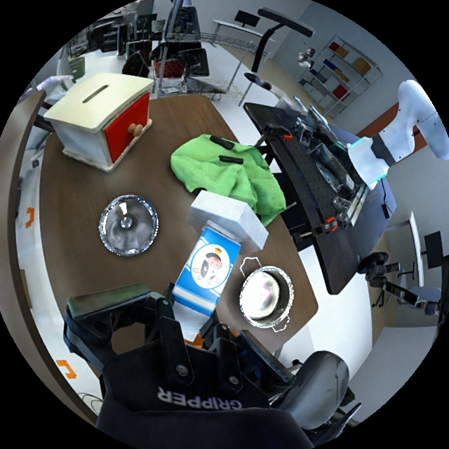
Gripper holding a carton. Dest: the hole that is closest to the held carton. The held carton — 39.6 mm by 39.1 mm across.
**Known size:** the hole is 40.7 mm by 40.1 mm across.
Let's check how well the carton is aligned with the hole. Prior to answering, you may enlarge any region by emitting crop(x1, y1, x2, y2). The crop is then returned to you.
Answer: crop(100, 170, 280, 350)
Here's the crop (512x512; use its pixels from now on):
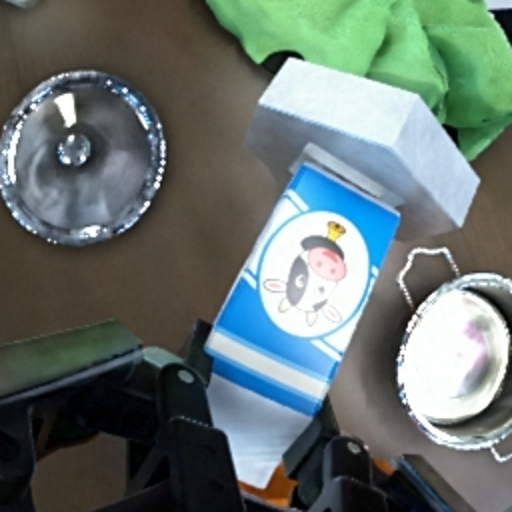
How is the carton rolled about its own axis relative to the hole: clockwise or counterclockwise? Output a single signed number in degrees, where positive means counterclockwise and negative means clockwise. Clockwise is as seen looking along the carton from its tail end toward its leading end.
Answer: 3
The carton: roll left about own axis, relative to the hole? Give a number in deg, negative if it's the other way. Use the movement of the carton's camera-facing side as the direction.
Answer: 3
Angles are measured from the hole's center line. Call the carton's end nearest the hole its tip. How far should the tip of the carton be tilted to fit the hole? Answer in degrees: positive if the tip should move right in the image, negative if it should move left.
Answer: +2°
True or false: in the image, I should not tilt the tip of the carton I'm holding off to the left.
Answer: True
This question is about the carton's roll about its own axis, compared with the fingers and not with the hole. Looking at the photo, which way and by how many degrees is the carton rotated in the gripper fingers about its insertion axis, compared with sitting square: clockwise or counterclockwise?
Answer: counterclockwise, 7°
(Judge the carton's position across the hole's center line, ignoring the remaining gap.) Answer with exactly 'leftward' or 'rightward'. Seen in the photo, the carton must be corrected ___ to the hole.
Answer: leftward
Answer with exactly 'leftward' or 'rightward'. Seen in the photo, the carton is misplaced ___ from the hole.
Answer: rightward
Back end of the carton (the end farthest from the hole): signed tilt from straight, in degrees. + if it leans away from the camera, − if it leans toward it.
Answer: -8°
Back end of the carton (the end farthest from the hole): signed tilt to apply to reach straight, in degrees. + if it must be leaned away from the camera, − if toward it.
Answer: 8°
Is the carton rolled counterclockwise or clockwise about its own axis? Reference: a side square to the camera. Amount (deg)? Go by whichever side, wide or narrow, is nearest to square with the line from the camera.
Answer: Clockwise, 8°
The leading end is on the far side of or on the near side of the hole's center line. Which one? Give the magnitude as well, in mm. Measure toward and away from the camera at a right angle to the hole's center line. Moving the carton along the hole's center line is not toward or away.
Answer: Hard to tell from this view: probably between 7.0 mm to the near side and 3.0 mm to the far side. A closer look or another angle would help.
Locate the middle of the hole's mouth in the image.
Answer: (341, 184)
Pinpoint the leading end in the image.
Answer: (338, 202)
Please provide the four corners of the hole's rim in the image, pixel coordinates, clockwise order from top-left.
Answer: (309, 140), (407, 201), (367, 218), (286, 169)
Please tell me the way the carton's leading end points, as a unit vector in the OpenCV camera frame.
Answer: [0.38, -0.77, 0.52]
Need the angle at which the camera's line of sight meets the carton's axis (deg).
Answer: 65°
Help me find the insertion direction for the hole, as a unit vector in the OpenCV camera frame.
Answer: [0.44, -0.80, 0.40]
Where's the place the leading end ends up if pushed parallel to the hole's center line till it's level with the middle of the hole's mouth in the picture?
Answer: (347, 186)
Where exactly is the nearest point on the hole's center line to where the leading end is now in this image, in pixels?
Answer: (333, 200)
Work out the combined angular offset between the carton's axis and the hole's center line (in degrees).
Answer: 8°
